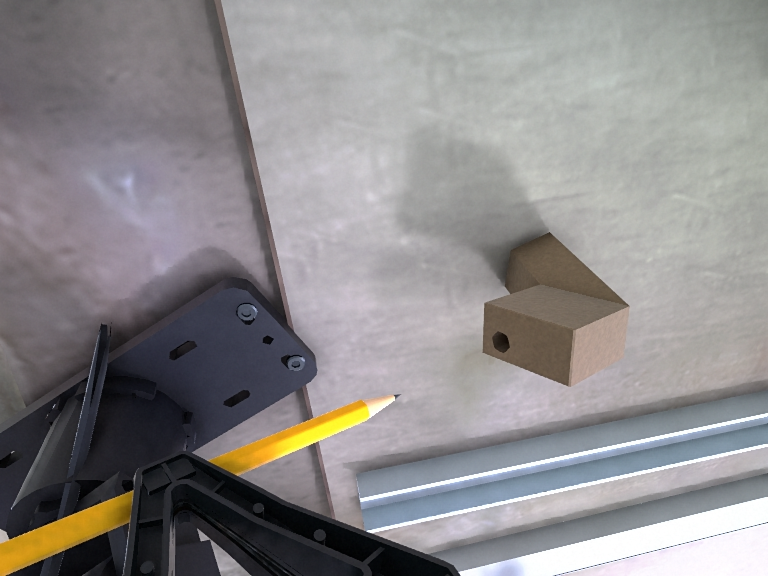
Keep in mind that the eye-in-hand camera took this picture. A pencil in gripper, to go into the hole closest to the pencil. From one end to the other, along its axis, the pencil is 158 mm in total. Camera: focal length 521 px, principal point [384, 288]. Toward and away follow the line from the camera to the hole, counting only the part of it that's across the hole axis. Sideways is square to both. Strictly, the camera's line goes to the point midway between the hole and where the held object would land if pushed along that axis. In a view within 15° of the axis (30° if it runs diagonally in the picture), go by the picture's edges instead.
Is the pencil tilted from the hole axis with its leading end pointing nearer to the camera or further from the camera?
nearer
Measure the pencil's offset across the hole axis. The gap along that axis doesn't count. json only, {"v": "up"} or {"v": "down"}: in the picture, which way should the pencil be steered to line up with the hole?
{"v": "up"}
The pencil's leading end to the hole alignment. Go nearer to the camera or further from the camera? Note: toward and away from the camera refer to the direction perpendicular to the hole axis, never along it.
nearer
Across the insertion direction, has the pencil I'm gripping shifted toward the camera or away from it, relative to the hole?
It has shifted away from the camera.
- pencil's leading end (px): [401, 394]
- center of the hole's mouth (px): [500, 342]
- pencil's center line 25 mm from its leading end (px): [340, 419]
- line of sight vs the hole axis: 43.1°
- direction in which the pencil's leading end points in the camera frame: [0.80, -0.21, 0.57]
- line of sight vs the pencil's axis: 57.4°
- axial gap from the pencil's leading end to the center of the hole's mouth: 51.4 mm
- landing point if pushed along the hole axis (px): [497, 353]
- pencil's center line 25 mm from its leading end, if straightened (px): [341, 419]
